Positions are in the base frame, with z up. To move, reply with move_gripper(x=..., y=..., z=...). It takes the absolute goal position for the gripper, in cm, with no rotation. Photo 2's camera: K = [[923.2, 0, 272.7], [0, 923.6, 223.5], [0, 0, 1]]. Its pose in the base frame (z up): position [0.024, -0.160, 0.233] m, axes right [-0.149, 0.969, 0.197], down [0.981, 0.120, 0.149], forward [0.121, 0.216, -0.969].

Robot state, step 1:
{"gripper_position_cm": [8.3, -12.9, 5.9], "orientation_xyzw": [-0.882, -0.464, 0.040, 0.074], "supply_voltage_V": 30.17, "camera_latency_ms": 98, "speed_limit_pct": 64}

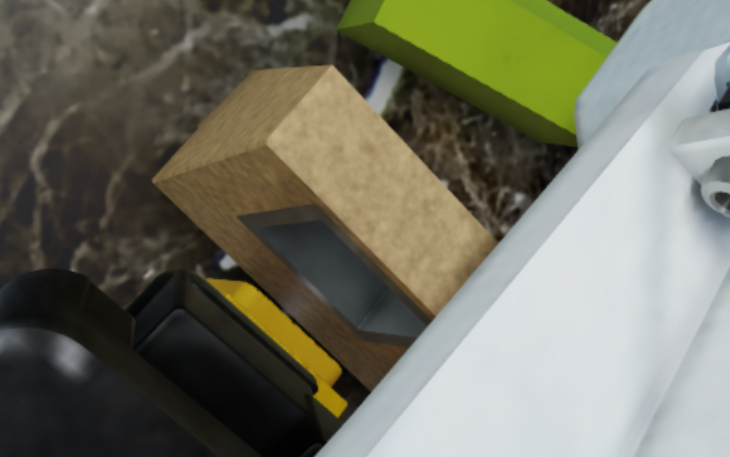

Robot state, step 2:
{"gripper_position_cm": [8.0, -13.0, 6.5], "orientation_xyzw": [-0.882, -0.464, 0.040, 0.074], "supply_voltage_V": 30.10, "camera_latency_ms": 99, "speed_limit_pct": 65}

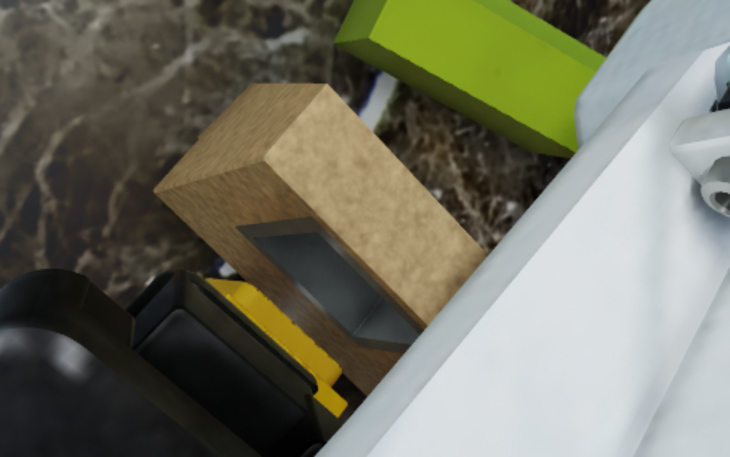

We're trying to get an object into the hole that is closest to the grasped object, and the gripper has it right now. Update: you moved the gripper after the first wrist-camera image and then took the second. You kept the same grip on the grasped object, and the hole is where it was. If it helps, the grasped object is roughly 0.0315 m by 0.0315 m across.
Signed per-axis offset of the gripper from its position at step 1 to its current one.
[-0.3, -0.1, 0.6]
